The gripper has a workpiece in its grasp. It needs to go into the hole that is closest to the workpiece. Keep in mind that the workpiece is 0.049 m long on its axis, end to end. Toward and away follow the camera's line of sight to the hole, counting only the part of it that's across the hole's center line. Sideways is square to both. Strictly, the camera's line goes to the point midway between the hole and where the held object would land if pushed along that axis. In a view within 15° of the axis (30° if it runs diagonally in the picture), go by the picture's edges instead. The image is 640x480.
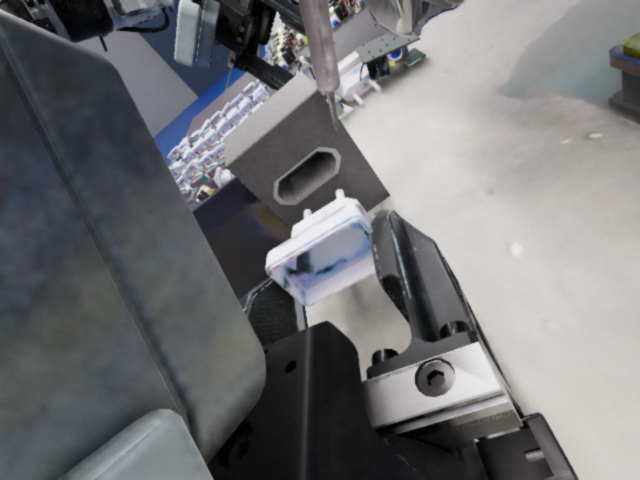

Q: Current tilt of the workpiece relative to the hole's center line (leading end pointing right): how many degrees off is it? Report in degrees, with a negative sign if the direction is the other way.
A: 10
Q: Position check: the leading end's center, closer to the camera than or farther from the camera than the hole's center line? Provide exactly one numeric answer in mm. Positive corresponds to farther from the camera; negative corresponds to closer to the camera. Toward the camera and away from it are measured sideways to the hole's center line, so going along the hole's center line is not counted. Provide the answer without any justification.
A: 3.0
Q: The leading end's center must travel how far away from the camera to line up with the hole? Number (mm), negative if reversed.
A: -3.0
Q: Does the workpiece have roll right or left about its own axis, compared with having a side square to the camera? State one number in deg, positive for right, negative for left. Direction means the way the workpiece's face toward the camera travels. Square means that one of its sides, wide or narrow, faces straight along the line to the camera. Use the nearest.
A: -30
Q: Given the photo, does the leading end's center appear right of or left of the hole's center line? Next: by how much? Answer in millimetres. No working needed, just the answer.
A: right, 2.6 mm
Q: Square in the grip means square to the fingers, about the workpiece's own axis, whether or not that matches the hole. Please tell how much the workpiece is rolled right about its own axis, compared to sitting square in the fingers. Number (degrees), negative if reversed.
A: -1
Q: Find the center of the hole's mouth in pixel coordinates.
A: [306, 177]
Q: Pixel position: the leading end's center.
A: [323, 200]
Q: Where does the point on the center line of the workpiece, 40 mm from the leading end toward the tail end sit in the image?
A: [328, 253]
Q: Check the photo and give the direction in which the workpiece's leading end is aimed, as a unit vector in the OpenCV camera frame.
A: [-0.05, -0.61, 0.79]
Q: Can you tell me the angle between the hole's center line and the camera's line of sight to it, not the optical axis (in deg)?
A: 28°
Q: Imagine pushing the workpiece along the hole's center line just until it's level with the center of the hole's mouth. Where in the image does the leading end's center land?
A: [313, 179]
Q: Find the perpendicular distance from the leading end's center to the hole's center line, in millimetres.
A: 3.9 mm
